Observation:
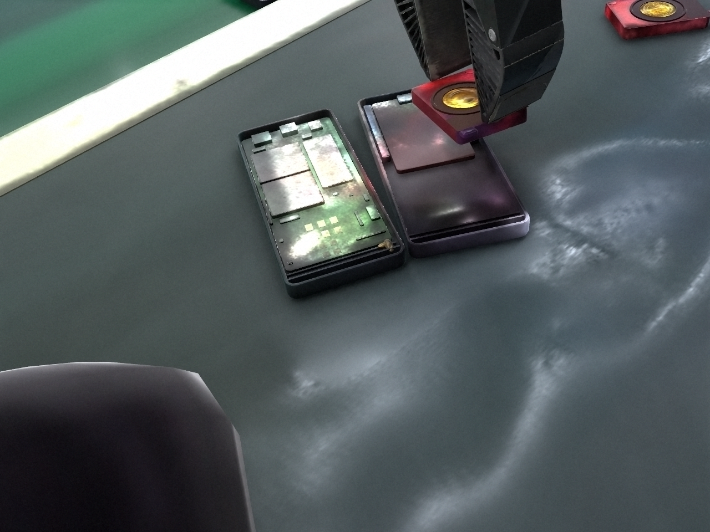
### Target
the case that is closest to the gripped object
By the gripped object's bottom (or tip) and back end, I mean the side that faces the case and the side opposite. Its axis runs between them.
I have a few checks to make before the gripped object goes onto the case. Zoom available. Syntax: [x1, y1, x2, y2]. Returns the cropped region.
[300, 0, 680, 380]
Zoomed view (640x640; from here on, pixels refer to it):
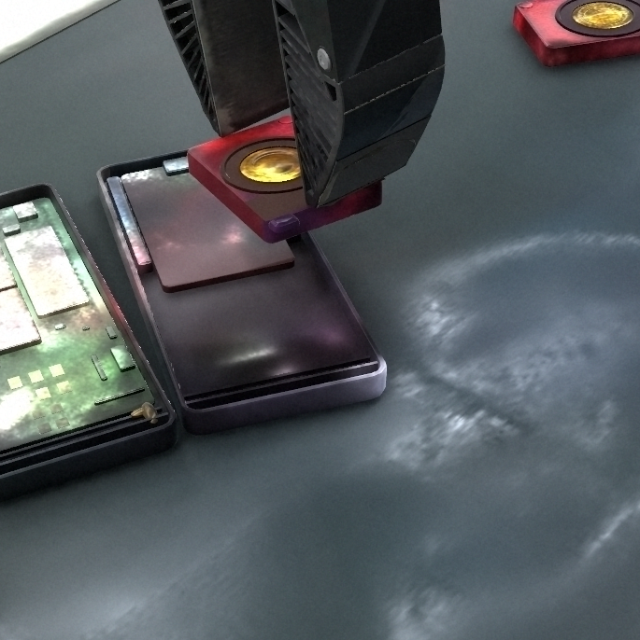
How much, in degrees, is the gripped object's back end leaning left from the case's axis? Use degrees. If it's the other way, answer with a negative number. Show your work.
Bottom at (281,187)
10 mm back along its center line: (279,153)
If it were straight, that would be at (281,154)
The difference has a component of 1.9 px left
At about 3.98 px/mm, that's 1.9 / 3.98 = 0.5 mm
Its back end leans asin(0.5 / 10) = 3° that way, so its bottom points right
=> 3
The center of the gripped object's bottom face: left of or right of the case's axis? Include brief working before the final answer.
Bottom at (281,187), case at (225,257)
Gap along the axis ≈ 16.2 mm
Pushed straight on, it lands at (282,238)
Its miss has a component of 57.2 px right
Scale that way ≈ 3.77 px/mm
Offset = 57.2 / 3.77 = 15.2 mm
=> right
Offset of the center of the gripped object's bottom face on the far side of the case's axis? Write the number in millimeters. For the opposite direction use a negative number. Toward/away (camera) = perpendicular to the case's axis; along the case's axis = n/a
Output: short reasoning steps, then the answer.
Bottom at (281,187), case at (225,257)
Gap along the axis ≈ 16.2 mm
Pushed straight on, it lands at (282,238)
Its miss has a component of 16.6 px away from the camera
Scale that way ≈ 2.24 px/mm
Offset = 16.6 / 2.24 = 7.4 mm
=> 7.4
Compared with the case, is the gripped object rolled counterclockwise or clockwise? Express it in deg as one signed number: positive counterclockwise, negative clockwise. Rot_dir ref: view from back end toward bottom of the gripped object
12
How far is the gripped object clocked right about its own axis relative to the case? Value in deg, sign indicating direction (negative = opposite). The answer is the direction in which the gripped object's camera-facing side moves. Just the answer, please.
12
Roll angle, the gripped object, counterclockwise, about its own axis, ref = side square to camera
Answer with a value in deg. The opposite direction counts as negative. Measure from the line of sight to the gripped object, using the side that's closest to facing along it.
27
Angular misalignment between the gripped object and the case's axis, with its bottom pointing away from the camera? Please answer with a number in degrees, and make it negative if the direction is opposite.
-4
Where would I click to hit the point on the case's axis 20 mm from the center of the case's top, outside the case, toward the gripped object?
(222,194)
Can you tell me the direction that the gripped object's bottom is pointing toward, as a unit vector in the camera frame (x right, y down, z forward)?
[0.15, 0.75, 0.64]
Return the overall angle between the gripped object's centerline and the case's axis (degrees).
5°
